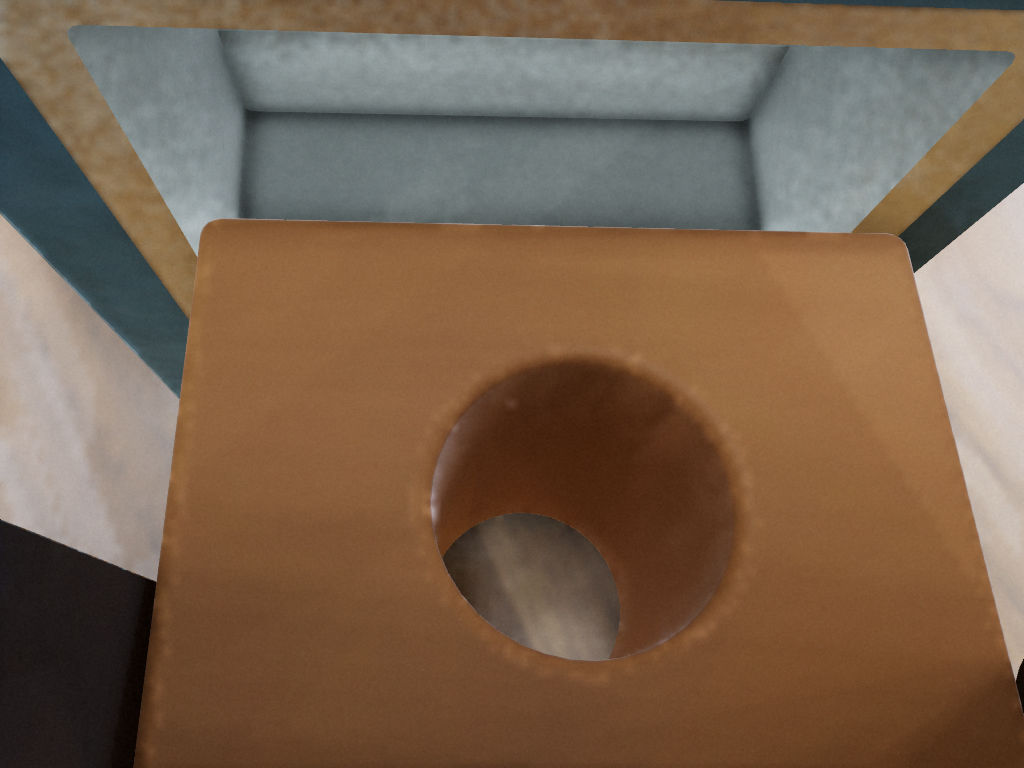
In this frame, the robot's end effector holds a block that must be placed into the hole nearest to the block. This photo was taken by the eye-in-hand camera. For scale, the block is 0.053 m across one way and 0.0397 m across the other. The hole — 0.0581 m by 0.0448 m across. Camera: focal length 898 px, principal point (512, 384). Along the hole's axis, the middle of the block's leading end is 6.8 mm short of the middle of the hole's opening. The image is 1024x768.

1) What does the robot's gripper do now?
Tilt the block's back end 6.6° away from the camera, pivoting on its leading end. Shift the block 11.9 mm toward the camera. Then push it straight in.

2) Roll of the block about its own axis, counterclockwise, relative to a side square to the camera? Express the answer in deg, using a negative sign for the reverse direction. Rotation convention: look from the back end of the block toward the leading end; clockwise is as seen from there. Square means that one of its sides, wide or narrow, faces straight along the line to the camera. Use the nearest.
-7.9
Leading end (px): (536, 341)
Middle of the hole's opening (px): (528, 216)
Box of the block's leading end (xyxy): [199, 211, 908, 419]
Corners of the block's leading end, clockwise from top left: (199, 211), (908, 228), (741, 419), (279, 419)
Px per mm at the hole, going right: 11.9
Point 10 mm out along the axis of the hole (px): (532, 328)
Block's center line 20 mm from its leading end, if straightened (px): (544, 556)
